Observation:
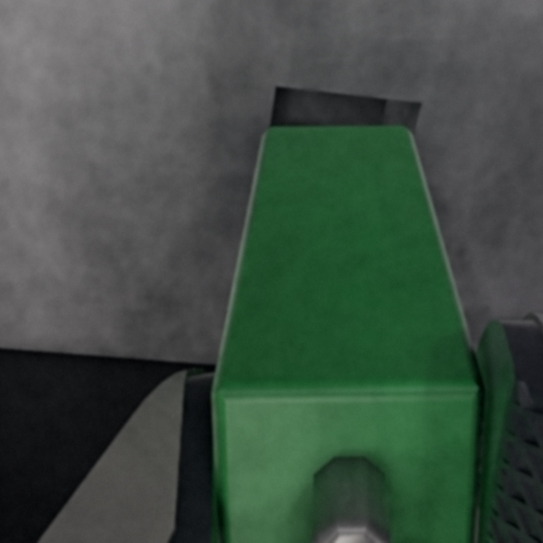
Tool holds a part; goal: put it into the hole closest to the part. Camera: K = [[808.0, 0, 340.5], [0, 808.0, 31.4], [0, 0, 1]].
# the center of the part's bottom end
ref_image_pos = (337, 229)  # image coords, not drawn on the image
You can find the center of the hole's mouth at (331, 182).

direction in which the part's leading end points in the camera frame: [-0.02, -0.25, 0.97]
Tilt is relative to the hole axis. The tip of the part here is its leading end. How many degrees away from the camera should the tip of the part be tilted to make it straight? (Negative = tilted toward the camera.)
-15°
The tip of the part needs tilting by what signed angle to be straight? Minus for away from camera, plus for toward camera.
+15°
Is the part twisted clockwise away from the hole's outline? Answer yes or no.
No
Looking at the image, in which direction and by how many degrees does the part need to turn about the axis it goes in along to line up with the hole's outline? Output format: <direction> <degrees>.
clockwise 9
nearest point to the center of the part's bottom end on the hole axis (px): (334, 254)
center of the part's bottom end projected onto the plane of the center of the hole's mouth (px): (334, 158)
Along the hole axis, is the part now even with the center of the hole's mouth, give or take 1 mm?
no
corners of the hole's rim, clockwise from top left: (274, 85), (422, 102), (381, 265), (250, 253)
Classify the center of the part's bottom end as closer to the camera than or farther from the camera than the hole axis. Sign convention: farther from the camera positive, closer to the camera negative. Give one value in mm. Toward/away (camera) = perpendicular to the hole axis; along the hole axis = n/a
-4.4
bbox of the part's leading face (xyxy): [262, 122, 411, 330]
